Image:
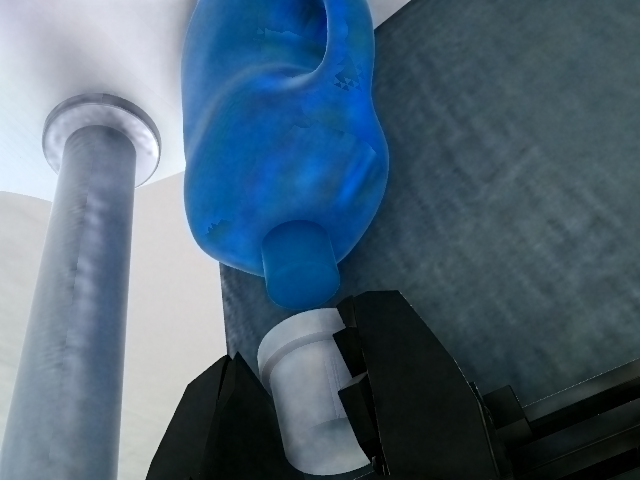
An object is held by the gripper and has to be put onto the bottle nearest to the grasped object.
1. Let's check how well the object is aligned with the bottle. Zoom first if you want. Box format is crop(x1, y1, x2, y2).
crop(160, 180, 460, 480)
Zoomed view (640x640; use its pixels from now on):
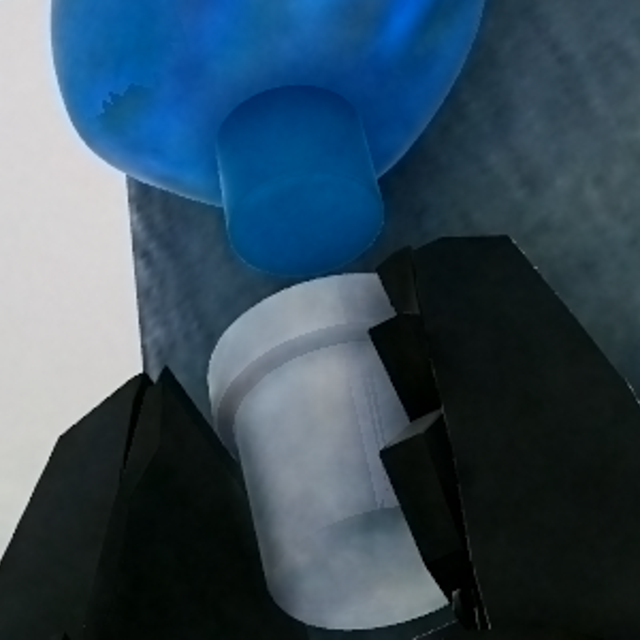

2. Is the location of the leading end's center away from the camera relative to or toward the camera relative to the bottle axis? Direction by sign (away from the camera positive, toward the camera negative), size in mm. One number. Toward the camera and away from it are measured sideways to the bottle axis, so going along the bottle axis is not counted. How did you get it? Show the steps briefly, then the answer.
Leading end at [336, 357], bottle at [307, 227]
Gap along the axis ≈ 8.4 mm
Pushed straight on, it lands at [322, 291]
Its miss has a component of 65.5 px away from the camera
Scale that way ≈ 6.38 px/mm
Offset = 65.5 / 6.38 = 10.3 mm
Answer: +10.3
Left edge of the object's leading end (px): [209, 385]
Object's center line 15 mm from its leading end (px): [365, 489]
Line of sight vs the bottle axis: 49°
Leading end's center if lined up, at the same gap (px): [321, 294]
